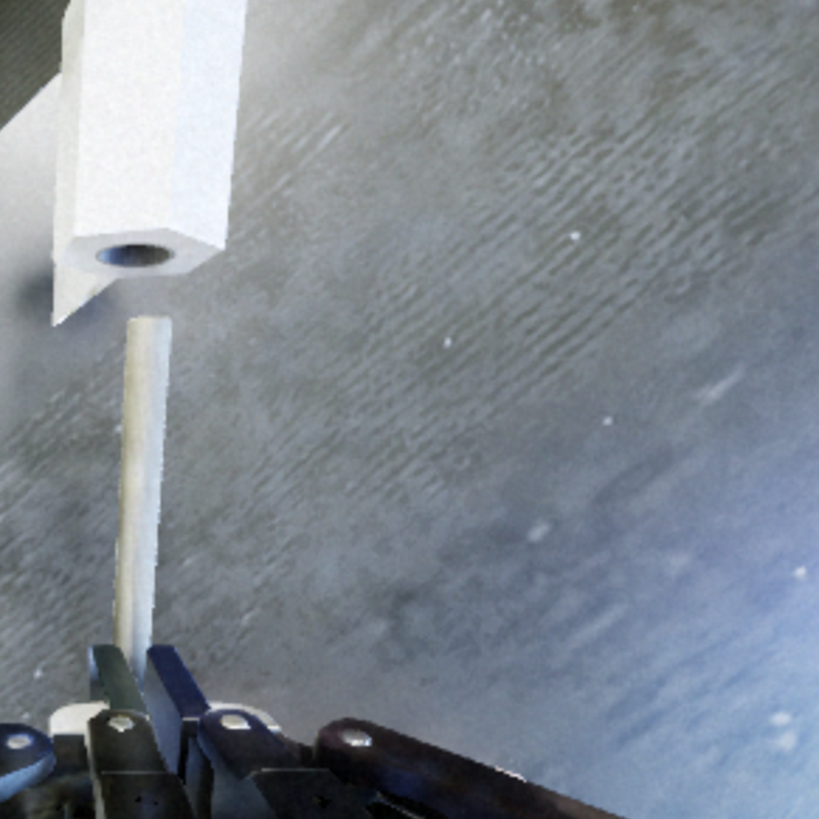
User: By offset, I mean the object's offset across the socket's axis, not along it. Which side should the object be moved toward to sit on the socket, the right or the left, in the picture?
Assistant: left
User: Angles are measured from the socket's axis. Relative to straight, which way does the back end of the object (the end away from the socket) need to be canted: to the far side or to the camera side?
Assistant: Camera side
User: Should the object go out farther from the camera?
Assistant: No
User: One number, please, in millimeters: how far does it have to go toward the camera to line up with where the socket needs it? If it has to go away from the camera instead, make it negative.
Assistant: +4.6 mm
